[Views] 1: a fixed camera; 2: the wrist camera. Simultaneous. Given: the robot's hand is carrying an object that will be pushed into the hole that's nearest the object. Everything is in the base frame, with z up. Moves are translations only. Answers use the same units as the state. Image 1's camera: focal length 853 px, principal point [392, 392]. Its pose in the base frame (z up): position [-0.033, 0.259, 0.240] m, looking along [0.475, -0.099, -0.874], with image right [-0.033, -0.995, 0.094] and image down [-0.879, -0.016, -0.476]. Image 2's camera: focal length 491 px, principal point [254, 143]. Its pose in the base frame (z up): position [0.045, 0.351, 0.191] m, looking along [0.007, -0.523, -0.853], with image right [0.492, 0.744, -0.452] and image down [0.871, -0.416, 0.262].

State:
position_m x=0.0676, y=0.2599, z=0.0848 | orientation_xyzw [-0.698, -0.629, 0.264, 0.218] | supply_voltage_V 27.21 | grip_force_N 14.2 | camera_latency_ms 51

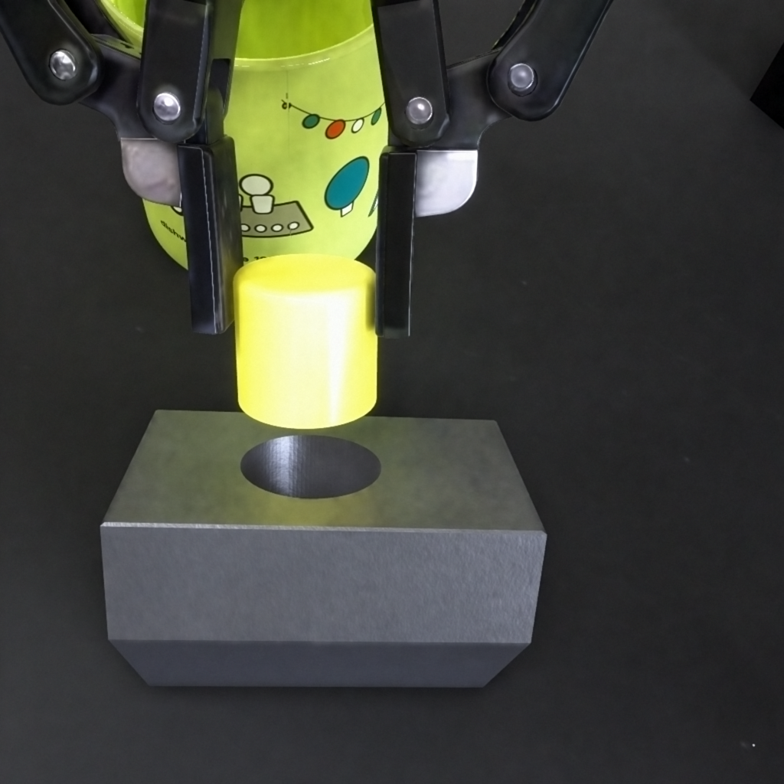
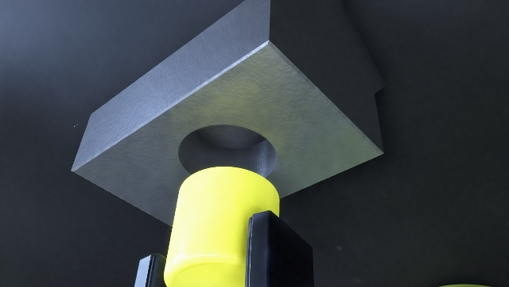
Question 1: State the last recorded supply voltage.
27.21 V
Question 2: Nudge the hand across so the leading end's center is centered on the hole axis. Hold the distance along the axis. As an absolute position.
x=0.0666, y=0.2587, z=0.0856
